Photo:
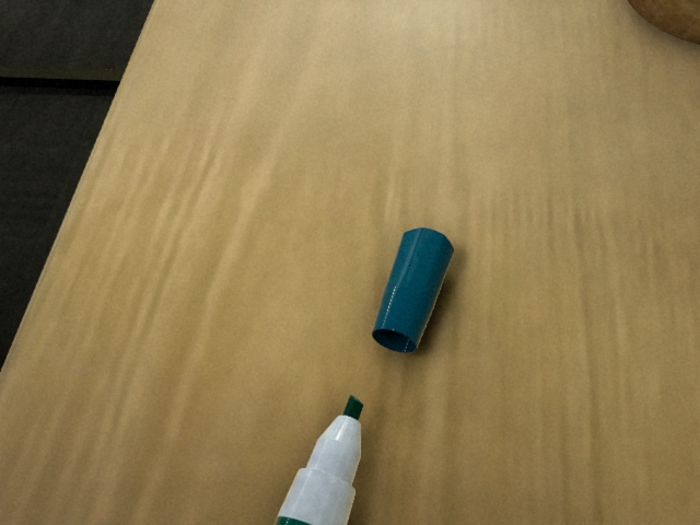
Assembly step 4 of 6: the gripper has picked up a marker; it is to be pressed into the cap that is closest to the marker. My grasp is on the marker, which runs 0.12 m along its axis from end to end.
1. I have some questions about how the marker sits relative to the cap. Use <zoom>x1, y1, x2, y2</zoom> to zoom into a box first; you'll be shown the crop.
<zoom>260, 260, 480, 480</zoom>
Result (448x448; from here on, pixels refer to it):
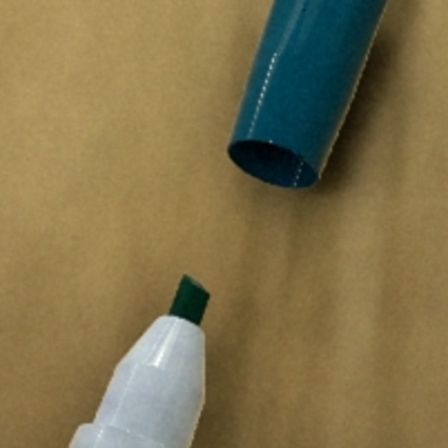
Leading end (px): [196, 276]
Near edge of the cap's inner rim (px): [279, 146]
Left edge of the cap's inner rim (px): [229, 148]
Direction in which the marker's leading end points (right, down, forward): [0.33, -0.80, 0.50]
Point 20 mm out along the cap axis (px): [228, 290]
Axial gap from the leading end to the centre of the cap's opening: 21.3 mm
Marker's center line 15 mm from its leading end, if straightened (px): [158, 381]
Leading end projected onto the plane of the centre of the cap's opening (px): [246, 140]
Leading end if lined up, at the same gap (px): [225, 299]
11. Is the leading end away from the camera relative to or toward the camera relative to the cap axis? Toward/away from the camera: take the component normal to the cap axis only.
Toward
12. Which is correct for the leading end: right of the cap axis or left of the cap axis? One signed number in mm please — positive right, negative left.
-4.6
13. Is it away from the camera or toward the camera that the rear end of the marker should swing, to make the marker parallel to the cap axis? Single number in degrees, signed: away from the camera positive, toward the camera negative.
+1
